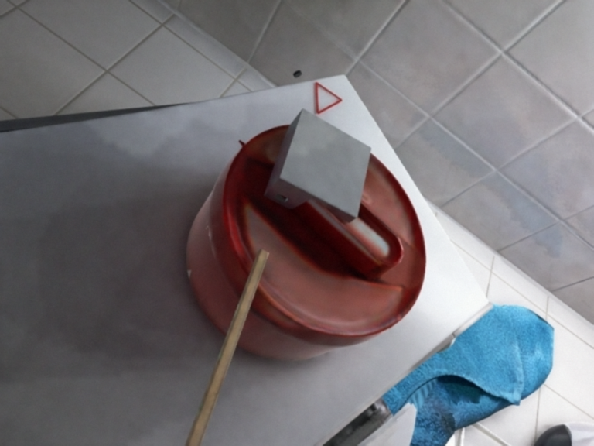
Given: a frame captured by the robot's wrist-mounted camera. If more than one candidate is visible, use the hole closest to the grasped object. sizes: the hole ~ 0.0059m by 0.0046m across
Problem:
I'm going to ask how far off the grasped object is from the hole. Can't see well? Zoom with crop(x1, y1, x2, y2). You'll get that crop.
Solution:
crop(180, 180, 330, 330)
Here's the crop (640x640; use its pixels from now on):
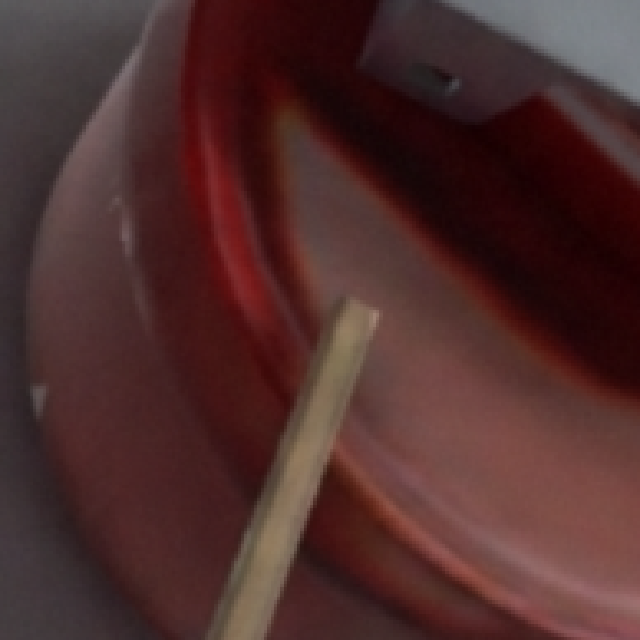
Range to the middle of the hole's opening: 23.4 cm
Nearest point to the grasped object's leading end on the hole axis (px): [354, 317]
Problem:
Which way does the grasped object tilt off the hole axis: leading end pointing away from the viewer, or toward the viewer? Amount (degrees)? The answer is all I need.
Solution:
5° away
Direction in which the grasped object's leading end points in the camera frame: [0.24, -0.74, 0.63]
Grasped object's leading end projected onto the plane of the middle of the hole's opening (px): [433, 70]
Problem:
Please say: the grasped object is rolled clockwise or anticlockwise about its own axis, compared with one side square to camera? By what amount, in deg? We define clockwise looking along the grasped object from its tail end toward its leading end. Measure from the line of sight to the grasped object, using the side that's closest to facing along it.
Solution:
Can't tell exactly from this view: somewhere between 42° clockwise and 8° clockwise. I'd look again from closer, or from another side.
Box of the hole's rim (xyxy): [401, 61, 459, 98]
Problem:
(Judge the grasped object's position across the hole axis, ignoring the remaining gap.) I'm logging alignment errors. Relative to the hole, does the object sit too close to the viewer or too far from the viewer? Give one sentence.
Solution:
It sits too close to the viewer.
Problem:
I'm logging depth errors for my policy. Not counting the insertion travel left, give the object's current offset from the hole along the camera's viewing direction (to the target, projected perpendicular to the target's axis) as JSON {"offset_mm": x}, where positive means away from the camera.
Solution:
{"offset_mm": -1.8}
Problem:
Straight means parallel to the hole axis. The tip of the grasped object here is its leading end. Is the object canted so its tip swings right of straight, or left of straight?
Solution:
Right
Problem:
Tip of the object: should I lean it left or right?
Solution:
Left.
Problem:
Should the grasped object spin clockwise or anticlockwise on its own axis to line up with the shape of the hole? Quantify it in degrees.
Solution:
Unclear from this view: somewhere between 25° clockwise and 9° anticlockwise. A closer look or another angle would help.
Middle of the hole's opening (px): [431, 79]
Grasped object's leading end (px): [356, 309]
